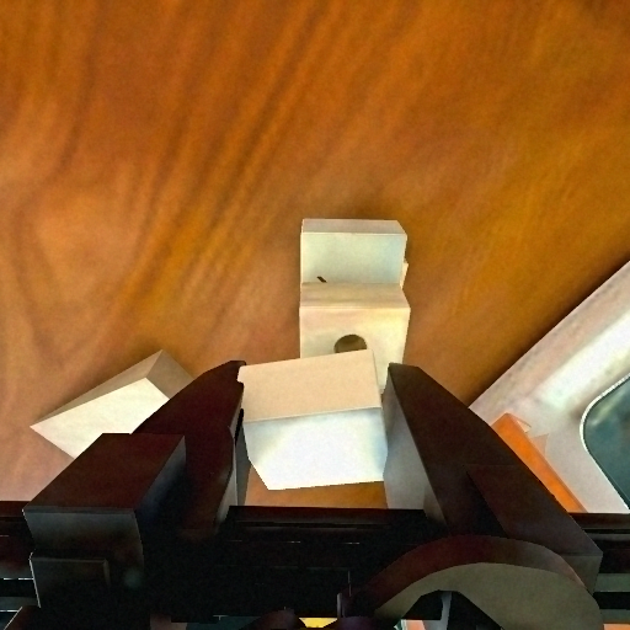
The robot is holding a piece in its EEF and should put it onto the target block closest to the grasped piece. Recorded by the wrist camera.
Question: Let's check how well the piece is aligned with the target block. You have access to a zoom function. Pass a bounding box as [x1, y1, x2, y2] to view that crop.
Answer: [180, 170, 530, 520]
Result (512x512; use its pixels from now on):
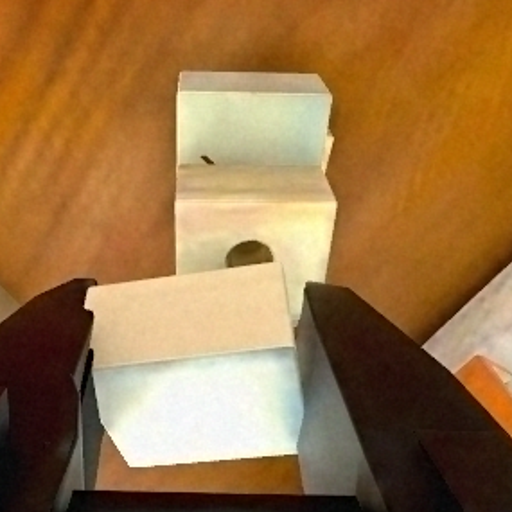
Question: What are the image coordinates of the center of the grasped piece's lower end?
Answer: (201, 331)
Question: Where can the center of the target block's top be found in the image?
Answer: (251, 264)
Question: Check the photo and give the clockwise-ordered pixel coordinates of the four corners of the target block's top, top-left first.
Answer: (174, 199), (339, 201), (319, 320), (175, 319)
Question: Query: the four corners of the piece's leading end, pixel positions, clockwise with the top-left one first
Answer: (86, 286), (282, 259), (299, 369), (138, 386)
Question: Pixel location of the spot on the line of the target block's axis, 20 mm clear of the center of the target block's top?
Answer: (261, 335)
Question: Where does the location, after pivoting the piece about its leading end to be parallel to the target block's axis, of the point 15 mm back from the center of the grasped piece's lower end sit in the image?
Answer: (201, 403)
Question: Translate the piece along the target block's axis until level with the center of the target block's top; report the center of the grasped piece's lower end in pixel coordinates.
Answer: (201, 267)
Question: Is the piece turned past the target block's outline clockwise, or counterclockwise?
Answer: counterclockwise
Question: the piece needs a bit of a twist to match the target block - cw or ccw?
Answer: cw
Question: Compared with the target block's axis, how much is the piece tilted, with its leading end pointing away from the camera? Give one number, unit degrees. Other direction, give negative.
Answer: -10
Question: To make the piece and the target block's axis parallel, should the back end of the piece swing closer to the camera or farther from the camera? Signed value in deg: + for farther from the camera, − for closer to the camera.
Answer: -10
